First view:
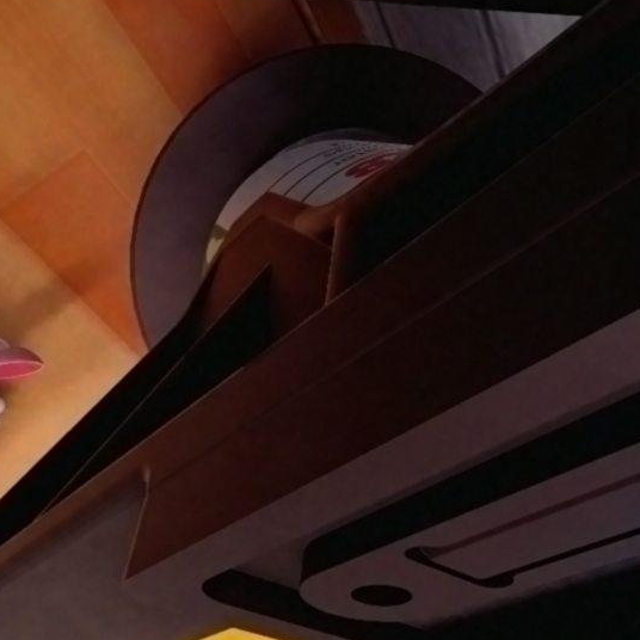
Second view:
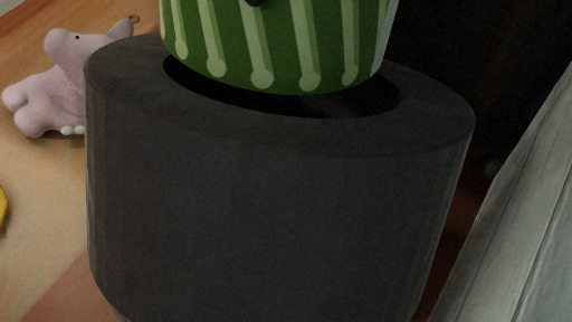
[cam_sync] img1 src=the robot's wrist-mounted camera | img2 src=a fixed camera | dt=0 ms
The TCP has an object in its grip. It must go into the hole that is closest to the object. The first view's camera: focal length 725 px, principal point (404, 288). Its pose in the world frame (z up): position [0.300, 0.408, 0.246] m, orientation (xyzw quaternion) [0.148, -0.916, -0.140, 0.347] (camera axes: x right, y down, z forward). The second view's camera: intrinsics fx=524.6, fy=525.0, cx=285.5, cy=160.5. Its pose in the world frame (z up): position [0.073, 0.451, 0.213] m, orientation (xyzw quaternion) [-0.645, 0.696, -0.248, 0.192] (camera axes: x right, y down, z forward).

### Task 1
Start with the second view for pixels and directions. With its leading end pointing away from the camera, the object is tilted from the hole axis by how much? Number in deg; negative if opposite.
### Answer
14.3

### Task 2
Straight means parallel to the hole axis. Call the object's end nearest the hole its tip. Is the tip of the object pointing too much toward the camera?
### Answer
No

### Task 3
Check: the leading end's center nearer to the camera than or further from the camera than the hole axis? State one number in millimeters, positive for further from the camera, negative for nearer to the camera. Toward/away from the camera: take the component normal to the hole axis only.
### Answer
5.1
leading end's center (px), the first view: (340, 279)
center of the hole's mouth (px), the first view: (360, 267)
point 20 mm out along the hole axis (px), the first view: (376, 274)
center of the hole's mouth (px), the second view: (284, 74)
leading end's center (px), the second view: (273, 35)
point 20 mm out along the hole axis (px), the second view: (294, 5)
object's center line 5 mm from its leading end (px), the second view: (275, 19)
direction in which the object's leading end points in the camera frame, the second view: [-0.13, 0.77, 0.63]
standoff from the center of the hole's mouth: 10.0 mm
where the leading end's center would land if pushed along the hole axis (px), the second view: (269, 67)
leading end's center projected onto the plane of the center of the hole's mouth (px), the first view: (334, 275)
